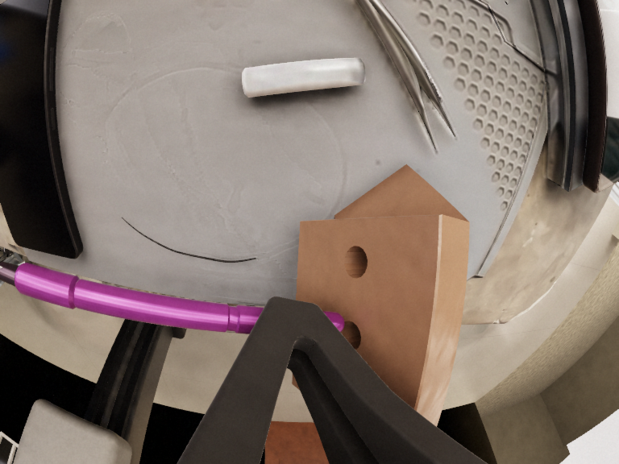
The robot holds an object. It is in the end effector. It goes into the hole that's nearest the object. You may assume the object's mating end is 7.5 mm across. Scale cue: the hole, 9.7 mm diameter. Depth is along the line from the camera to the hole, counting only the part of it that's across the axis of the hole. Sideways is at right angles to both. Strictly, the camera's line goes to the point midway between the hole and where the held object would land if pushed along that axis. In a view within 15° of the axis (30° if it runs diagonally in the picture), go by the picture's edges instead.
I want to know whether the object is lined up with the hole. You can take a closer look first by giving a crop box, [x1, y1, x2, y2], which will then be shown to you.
[290, 270, 390, 370]
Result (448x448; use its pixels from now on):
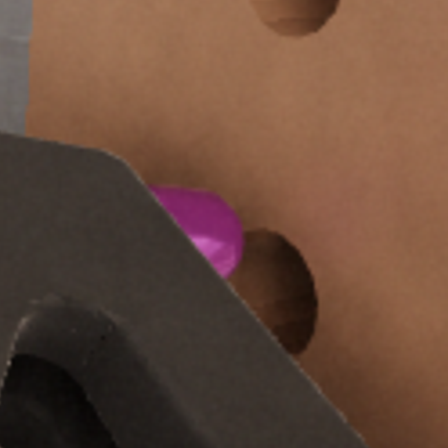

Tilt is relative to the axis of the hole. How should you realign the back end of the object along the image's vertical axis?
Tilt it down

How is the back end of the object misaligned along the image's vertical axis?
Tilted up

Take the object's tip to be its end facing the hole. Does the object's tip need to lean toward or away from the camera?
It needs to lean away from the camera.

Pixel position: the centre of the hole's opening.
(266, 296)

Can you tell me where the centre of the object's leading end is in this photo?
(222, 241)

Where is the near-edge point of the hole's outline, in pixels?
(315, 286)

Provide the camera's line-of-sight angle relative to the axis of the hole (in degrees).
48 degrees

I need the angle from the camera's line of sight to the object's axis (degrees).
57 degrees

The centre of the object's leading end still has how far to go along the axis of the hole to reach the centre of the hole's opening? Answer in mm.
2.9 mm

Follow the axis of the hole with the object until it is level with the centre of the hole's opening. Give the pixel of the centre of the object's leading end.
(253, 235)

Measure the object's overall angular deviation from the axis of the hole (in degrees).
12 degrees
